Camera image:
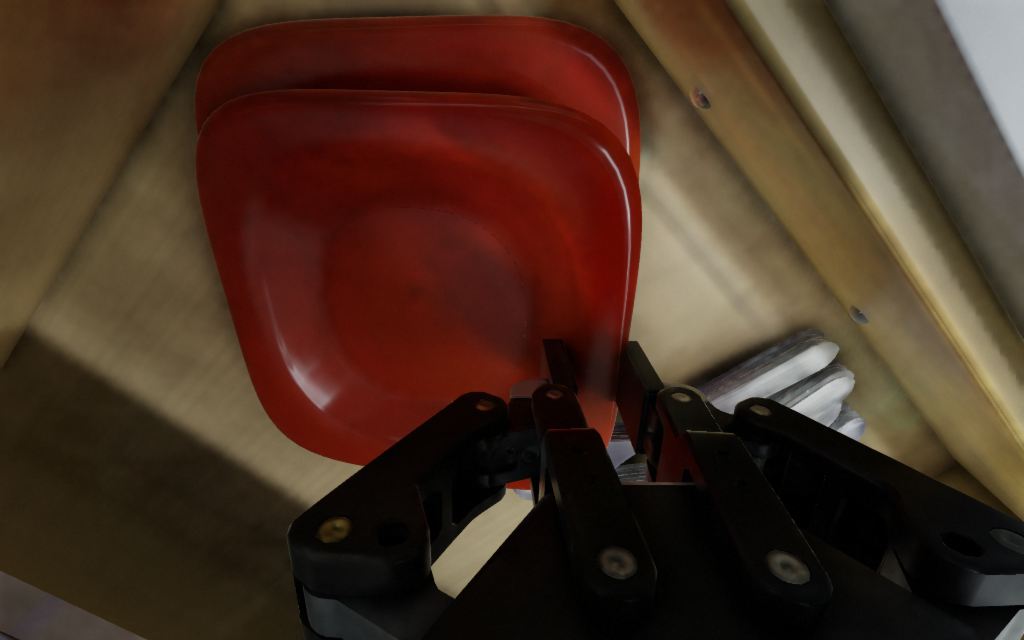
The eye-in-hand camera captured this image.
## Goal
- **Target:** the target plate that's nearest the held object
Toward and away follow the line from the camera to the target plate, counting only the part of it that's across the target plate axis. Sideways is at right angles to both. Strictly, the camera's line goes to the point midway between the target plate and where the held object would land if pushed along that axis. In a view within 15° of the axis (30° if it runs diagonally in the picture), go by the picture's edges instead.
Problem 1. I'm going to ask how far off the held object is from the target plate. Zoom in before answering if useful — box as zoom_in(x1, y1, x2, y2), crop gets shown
zoom_in(100, 0, 690, 590)
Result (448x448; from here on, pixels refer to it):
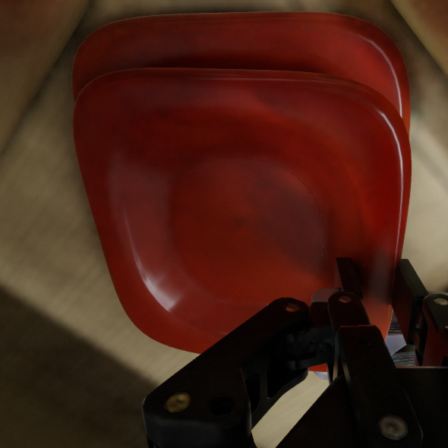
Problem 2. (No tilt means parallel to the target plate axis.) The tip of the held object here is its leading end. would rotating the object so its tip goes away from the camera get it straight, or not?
yes
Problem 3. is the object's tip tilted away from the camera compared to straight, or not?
no
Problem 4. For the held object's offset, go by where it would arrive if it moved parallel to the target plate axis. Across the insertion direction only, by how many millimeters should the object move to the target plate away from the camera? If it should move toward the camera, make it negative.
-14.2 mm
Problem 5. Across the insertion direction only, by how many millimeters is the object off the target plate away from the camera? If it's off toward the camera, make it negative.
+14.2 mm
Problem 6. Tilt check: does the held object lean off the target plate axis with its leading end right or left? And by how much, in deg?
Right, 7°
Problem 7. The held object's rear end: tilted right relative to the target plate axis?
No
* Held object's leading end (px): [247, 234]
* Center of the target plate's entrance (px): [247, 196]
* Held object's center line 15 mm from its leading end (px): [236, 248]
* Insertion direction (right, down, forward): [0.04, -0.46, 0.89]
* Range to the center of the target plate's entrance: 18.8 cm
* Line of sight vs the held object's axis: 34°
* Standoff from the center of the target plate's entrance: 10.0 mm
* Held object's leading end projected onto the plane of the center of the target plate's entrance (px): [250, 225]
